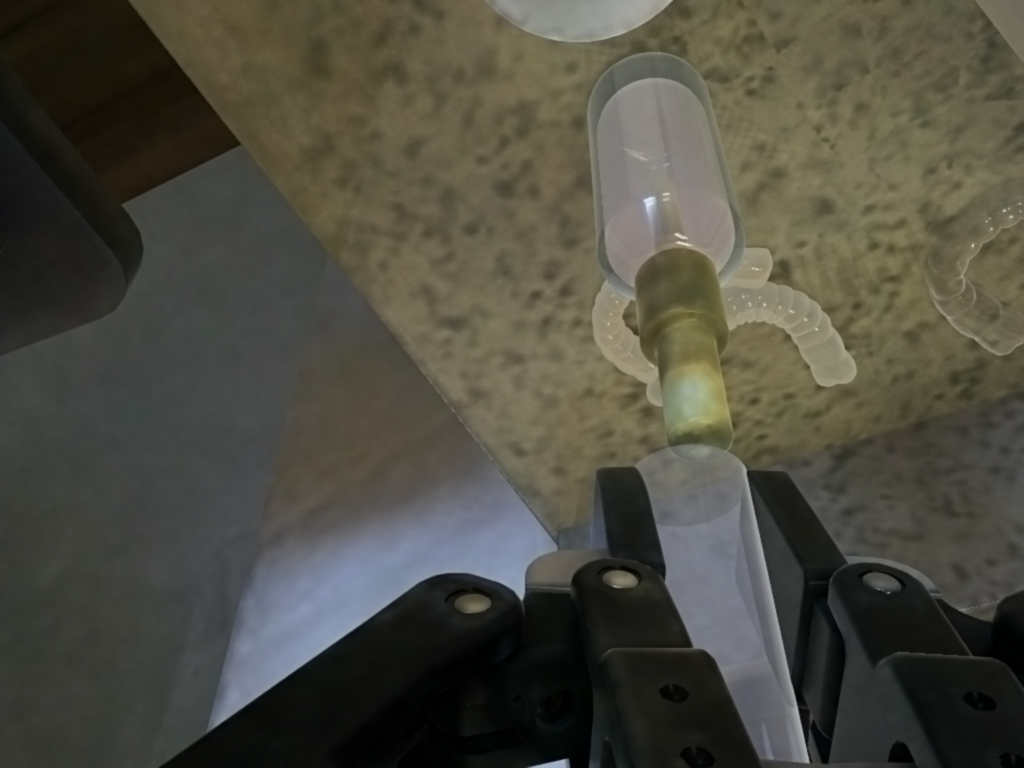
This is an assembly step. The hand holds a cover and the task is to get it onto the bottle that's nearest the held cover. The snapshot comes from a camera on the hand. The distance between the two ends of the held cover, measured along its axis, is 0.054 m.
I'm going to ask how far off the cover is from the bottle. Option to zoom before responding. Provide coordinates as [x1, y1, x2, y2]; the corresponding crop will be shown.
[530, 190, 1010, 670]
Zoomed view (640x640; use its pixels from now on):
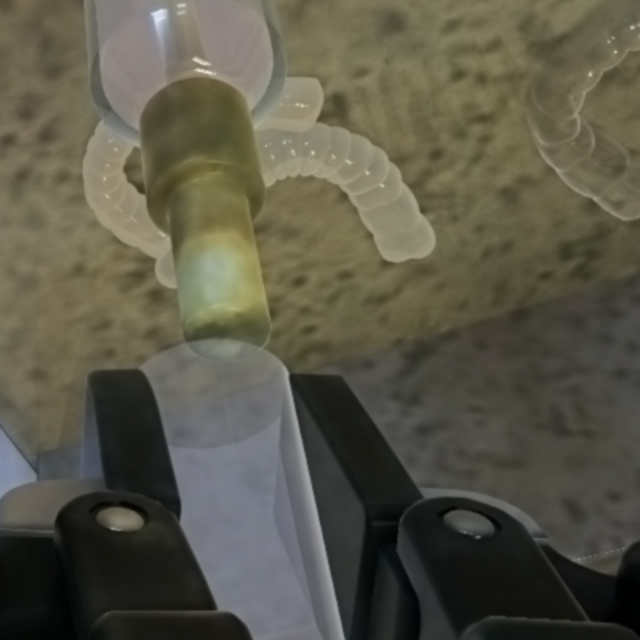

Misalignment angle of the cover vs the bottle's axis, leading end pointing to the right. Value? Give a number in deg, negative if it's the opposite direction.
-1

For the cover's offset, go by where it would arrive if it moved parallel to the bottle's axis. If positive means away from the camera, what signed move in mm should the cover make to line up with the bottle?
+5.6 mm

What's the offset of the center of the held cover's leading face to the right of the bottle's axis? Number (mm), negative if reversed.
-3.8

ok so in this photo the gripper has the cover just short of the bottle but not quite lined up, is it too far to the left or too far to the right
too far to the left

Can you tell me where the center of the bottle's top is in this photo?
(228, 337)

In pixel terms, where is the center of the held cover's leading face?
(207, 395)

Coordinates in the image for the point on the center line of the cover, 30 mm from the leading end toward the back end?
(240, 599)

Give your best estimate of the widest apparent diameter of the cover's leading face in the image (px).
169 px

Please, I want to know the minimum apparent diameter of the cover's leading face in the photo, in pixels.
108 px

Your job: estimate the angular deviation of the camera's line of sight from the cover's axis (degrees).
49°

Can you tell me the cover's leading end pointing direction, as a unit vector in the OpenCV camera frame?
[0.01, -0.67, 0.74]

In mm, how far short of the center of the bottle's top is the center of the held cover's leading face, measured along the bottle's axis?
14.7 mm

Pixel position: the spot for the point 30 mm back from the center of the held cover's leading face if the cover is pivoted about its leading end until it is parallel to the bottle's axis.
(234, 601)

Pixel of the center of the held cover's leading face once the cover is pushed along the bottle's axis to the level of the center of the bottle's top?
(196, 313)
